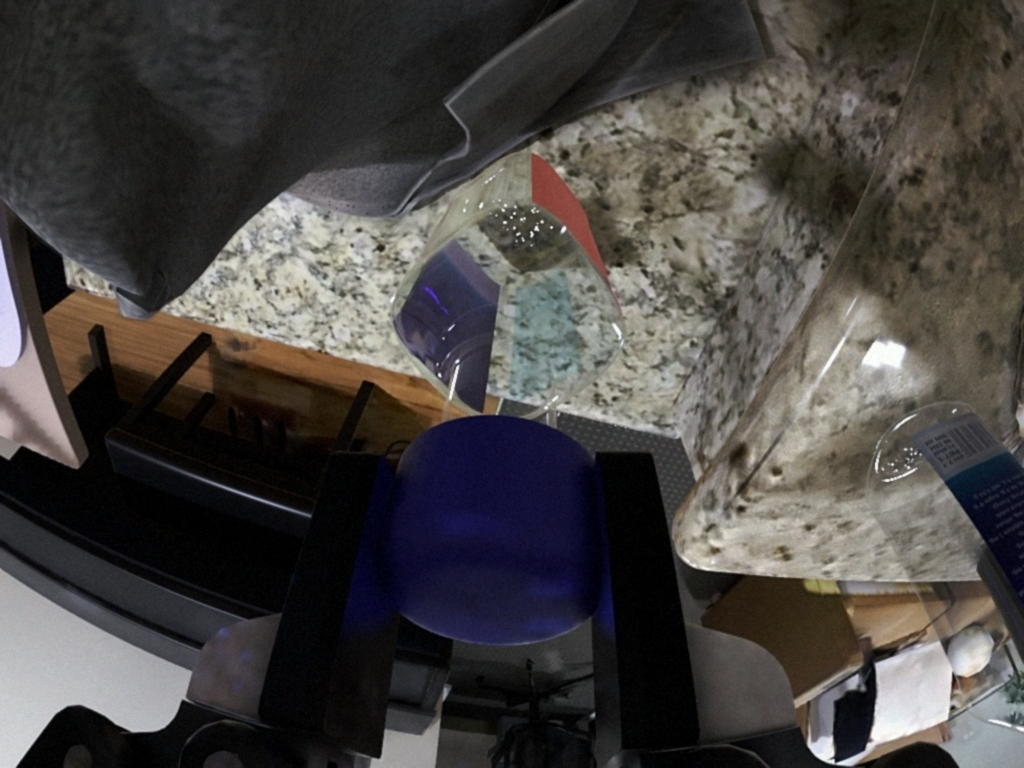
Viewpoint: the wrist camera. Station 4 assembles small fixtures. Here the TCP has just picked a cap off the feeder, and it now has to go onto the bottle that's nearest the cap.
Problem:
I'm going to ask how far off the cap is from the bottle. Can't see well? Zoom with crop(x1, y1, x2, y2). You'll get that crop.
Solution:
crop(230, 100, 780, 650)
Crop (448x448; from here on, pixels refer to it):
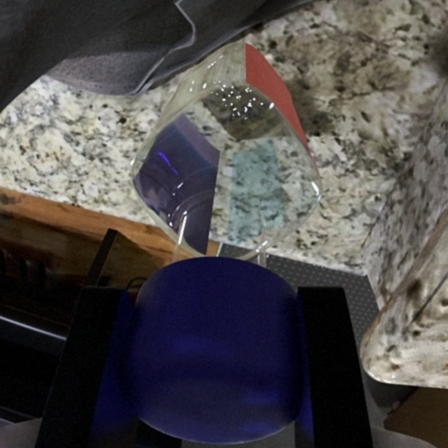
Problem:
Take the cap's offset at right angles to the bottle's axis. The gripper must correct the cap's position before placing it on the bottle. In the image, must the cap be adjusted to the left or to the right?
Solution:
To the left
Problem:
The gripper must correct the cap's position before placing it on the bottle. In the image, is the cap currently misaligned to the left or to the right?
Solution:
To the right
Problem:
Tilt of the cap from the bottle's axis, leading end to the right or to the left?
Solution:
Right
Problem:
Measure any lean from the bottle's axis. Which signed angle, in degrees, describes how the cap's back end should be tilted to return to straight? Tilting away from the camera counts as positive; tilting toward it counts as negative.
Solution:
-2.2°
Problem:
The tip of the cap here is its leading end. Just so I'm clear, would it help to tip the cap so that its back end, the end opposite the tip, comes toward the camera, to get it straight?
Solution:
Yes
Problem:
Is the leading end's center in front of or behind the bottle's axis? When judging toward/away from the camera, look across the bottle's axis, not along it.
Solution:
In front
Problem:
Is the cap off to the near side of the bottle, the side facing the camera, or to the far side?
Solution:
near
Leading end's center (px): (219, 318)
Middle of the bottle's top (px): (218, 267)
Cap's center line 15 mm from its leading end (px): (212, 388)
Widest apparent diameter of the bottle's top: 94 px
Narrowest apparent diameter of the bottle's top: 72 px
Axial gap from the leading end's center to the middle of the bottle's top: 31.7 mm
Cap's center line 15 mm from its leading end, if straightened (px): (214, 386)
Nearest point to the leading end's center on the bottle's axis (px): (211, 363)
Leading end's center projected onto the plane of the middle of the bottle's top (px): (225, 223)
